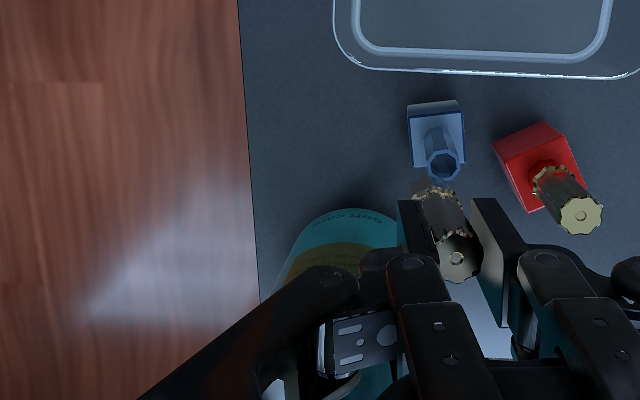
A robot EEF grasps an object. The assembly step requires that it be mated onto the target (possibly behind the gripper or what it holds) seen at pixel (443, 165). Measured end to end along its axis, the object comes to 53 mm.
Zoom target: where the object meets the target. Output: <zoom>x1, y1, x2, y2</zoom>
<zoom>340, 130, 470, 260</zoom>
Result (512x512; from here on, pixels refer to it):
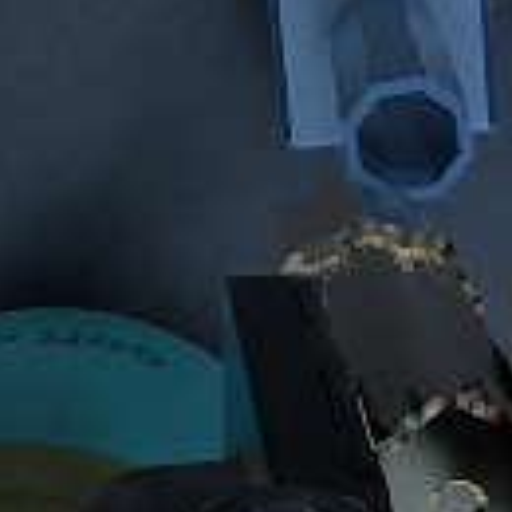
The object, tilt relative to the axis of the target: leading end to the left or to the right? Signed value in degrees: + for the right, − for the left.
-5.9
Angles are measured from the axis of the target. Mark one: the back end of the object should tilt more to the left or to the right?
left
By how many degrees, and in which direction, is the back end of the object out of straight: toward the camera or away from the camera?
2.7°, away from the camera
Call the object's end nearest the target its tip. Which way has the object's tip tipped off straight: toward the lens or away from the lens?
Toward the lens, by 2.7°.
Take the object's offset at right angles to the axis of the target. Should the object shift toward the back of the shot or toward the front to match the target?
Toward the front
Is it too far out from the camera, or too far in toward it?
Too far out from the camera, 5 mm.
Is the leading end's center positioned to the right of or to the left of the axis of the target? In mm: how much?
left, 8 mm
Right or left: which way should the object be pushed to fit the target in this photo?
It should be pushed to the right.
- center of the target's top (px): (407, 141)
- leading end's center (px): (345, 263)
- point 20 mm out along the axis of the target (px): (420, 194)
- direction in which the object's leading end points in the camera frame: [0.03, -0.32, 0.95]
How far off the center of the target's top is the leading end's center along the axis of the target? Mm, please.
Unclear when looking along the axis: probably 12 to 36 mm. A side view would settle it.
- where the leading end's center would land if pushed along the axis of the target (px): (338, 200)
